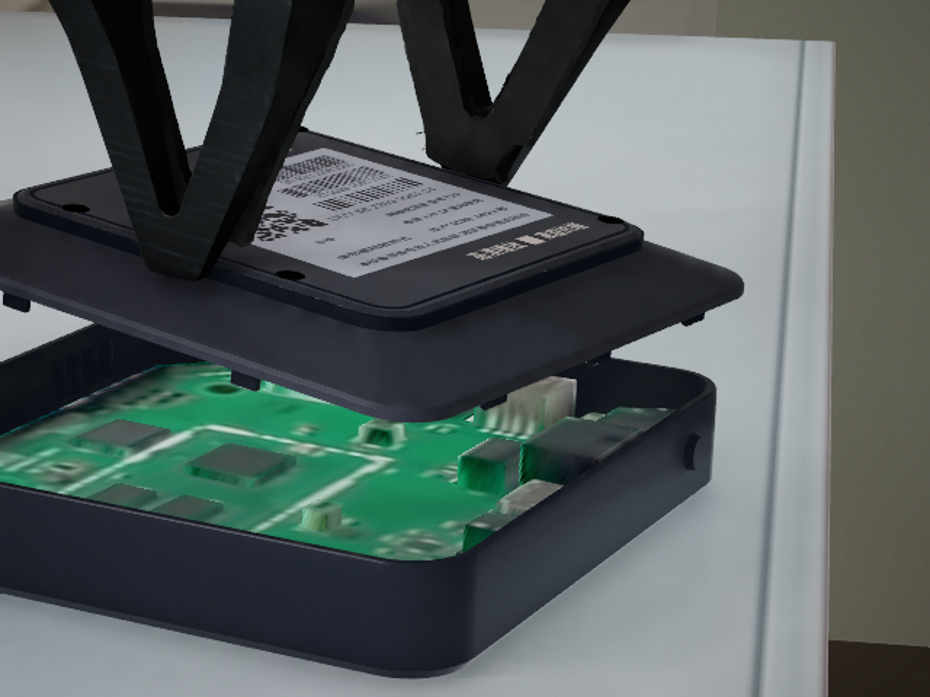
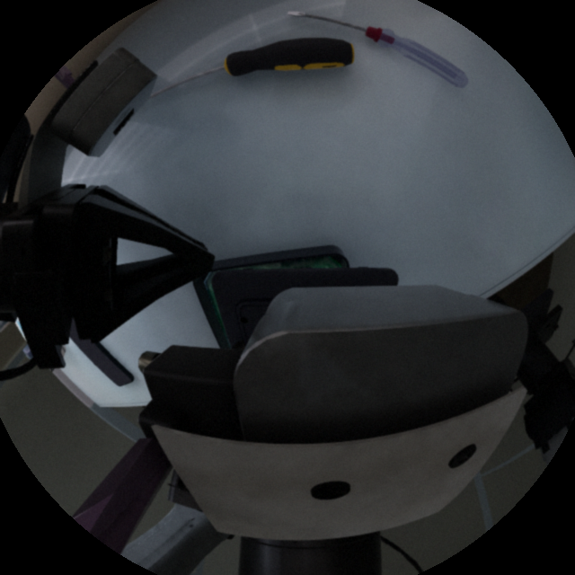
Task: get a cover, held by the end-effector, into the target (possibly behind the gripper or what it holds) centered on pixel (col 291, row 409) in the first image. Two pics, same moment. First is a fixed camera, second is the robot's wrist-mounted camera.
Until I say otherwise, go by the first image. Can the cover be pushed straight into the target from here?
No. Tilt the cover's rear end 5 degrees left and 3 degrees away from the camera, pivoting on its leading end. Roll it 7 degrees counterclockwise, as seen from its rear end. Move the cover 5.8 mm left and 21.2 mm towards the camera. Then guide it straight in.
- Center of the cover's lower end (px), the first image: [328, 281]
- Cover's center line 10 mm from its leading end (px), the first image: [334, 224]
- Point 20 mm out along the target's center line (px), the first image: [293, 289]
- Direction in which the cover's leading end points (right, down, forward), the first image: [-0.12, 0.94, 0.32]
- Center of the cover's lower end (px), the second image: [305, 334]
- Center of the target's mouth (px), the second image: [277, 328]
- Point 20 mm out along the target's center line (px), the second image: [275, 346]
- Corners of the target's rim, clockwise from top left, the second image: [190, 274], [347, 253], [346, 366], [233, 373]
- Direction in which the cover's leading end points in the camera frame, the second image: [0.03, -0.58, 0.82]
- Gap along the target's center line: 15.7 mm
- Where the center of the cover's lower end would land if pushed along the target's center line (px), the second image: [304, 320]
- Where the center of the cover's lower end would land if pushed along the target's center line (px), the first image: [327, 372]
